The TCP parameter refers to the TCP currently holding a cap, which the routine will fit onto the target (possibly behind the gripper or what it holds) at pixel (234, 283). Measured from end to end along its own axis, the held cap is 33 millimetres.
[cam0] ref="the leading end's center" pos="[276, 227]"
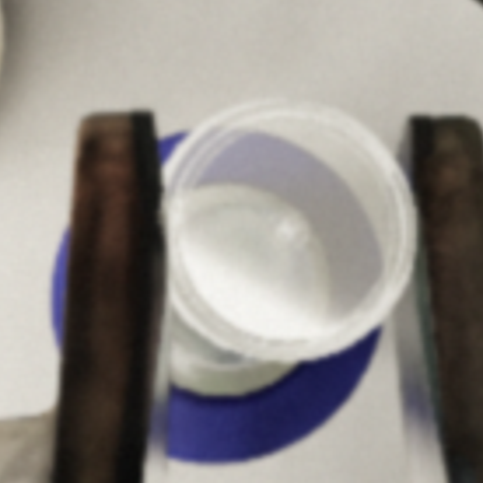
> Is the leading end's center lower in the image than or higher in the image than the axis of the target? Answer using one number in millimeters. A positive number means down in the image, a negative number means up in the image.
-5.8
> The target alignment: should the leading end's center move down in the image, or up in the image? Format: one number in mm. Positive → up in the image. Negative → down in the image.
-5.8
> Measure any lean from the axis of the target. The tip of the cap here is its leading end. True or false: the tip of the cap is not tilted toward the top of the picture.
False
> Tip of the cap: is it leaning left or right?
Right.
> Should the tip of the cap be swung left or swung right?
It should be swung left.
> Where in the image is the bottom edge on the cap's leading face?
[276, 358]
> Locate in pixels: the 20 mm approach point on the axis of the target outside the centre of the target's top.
[244, 278]
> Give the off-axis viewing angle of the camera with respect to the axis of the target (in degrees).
3°
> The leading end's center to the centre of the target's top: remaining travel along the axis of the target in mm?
Unclear from nearly end-on: about 0 to 13 mm. A side view would help.
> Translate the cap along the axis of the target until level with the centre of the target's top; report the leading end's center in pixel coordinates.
[274, 229]
